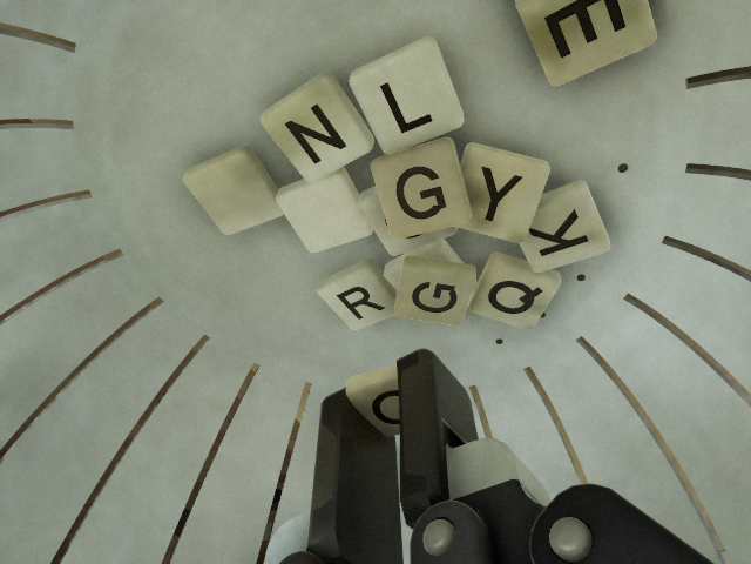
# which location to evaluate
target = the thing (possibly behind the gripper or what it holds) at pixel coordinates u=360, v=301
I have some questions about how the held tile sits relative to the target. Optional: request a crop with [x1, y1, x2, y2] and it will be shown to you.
[260, 180, 580, 500]
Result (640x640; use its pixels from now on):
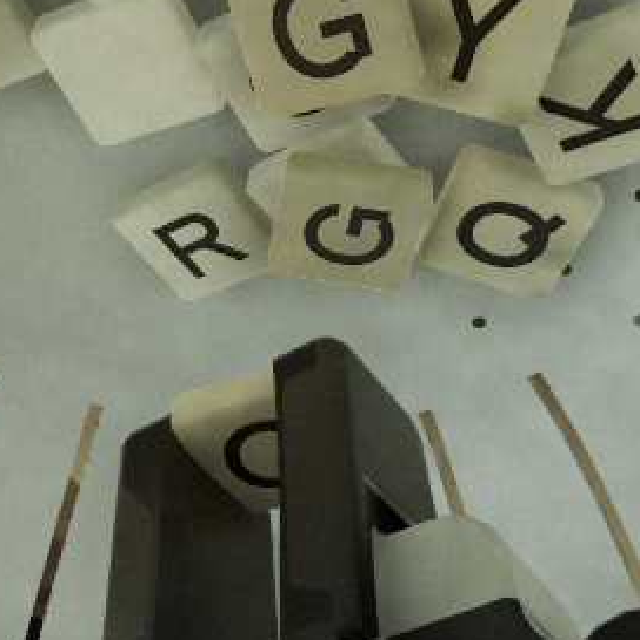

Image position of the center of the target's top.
x=200, y=243

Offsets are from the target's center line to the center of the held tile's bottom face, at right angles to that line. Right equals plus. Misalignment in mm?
12 mm

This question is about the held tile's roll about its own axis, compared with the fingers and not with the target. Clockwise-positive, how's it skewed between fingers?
+13°

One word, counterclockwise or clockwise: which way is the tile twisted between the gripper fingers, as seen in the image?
clockwise

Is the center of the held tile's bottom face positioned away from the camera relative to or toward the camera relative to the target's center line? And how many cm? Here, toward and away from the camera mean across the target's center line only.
0.0 cm

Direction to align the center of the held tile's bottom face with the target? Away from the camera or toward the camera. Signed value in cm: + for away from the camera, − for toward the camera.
0.0

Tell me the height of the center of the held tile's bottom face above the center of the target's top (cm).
2.9

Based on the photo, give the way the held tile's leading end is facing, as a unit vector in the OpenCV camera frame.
[0.00, -0.57, 0.82]

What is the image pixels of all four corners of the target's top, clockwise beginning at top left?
x=106, y=223, x=217, y=172, x=294, y=263, x=185, y=306

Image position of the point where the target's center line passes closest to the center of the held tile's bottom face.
x=169, y=408

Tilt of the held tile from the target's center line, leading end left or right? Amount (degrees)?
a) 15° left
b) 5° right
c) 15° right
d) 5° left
d

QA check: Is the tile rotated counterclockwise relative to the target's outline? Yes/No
No

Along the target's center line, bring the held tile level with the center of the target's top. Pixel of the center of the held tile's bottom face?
x=288, y=257

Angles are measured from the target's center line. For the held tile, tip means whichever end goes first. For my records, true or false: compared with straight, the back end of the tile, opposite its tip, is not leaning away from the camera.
True

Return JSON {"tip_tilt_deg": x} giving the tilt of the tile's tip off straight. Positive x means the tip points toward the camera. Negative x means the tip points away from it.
{"tip_tilt_deg": -7}
